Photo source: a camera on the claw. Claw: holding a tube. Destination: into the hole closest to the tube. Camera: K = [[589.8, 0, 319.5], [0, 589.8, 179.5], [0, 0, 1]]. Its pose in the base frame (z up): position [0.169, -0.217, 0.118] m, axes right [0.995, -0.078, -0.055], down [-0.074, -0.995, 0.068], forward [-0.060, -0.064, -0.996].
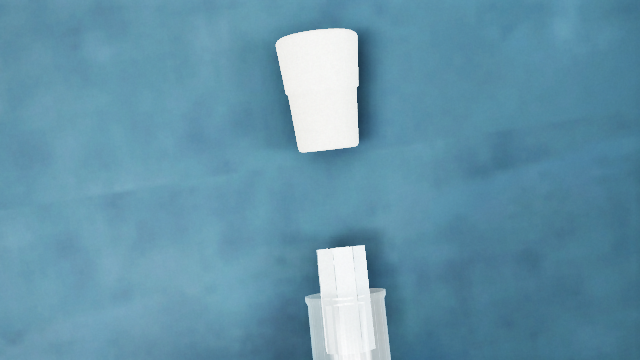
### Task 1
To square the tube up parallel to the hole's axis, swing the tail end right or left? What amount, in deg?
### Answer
Right, 1°
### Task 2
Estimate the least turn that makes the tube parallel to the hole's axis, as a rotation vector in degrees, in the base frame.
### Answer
[10, 0, 0]
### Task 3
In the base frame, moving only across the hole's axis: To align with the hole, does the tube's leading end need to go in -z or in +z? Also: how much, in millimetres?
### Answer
Can't tell exactly from this view: probably between 19.0 mm -z and 3.0 mm +z. I'd look again from closer, or from another side.
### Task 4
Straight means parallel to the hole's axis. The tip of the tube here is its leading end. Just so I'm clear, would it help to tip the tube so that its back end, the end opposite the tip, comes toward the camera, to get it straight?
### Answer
No
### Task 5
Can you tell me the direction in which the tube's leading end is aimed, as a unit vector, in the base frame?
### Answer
[-0.03, 0.99, -0.17]
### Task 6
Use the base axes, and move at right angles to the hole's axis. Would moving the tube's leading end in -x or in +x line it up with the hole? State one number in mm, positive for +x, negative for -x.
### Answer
0.0
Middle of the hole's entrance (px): [328, 149]
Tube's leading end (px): [340, 247]
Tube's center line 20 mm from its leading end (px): [348, 330]
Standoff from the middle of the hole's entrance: 24.2 mm
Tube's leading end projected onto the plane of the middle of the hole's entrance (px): [328, 149]
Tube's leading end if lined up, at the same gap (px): [340, 247]
